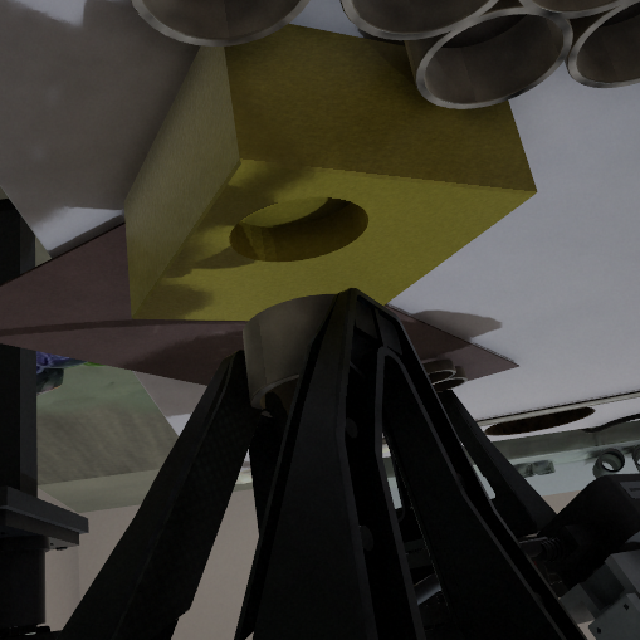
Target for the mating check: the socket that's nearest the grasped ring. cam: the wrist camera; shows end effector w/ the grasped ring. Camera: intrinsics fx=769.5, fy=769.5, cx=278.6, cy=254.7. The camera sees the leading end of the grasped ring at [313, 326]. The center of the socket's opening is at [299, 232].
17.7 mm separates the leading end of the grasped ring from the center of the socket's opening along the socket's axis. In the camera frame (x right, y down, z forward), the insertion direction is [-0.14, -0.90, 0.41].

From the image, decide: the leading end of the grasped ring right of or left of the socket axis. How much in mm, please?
Left, 0.4 mm
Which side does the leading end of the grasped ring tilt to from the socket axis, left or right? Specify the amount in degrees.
Right, 0.4°
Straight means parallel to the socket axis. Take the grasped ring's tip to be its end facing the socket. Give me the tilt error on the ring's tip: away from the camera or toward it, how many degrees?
Away from the camera, 5.4°
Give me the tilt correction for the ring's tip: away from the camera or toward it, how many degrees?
Toward the camera, 5.4°
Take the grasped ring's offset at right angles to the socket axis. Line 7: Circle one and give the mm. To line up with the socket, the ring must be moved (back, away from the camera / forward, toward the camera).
Forward, toward the camera, 2.8 mm
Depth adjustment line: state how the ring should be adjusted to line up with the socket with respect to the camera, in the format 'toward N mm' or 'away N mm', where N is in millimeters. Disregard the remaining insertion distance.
toward 2.8 mm
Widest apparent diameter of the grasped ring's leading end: 142 px
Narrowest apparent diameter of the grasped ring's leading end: 58 px
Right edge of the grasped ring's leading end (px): [383, 315]
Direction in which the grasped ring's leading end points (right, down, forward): [-0.12, -0.86, 0.49]
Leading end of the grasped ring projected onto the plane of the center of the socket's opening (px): [298, 238]
